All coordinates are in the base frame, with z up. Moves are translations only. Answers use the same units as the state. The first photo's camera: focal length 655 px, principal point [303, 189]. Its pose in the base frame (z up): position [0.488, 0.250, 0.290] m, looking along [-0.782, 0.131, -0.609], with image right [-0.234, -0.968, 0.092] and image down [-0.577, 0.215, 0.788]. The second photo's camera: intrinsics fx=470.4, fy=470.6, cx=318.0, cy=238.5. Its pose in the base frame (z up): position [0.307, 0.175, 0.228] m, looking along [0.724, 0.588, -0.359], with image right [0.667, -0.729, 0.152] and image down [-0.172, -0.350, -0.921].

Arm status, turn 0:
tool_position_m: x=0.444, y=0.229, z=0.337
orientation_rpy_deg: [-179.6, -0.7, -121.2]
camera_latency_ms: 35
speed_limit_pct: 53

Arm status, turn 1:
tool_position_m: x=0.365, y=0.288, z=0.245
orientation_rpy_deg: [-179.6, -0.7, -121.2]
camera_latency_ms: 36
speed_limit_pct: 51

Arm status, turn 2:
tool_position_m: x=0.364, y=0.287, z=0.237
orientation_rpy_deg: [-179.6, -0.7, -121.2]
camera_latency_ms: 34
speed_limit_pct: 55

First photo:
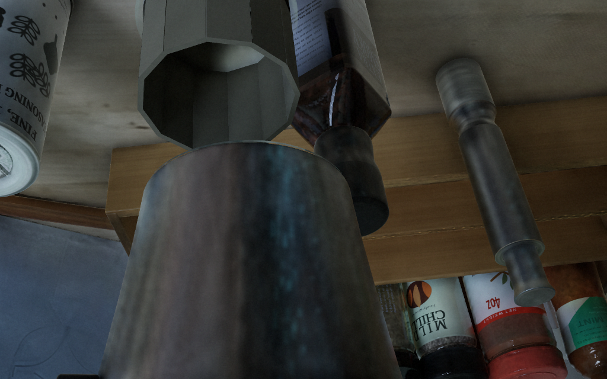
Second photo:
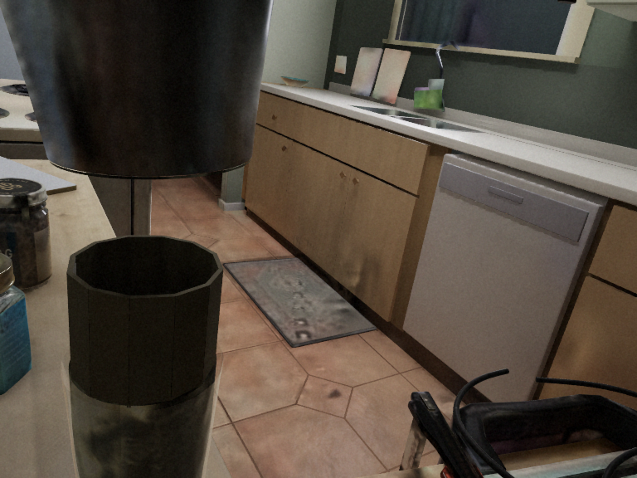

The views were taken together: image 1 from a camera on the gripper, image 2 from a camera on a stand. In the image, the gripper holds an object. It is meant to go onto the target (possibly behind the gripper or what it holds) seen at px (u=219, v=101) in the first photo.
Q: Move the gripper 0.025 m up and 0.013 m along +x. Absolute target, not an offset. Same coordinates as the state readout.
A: x=0.377, y=0.287, z=0.262

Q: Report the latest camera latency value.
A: 34 ms

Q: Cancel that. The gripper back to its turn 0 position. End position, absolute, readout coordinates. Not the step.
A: x=0.444, y=0.229, z=0.337

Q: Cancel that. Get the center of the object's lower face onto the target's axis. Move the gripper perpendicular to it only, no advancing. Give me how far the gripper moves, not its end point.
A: x=0.002, y=0.006, z=0.000
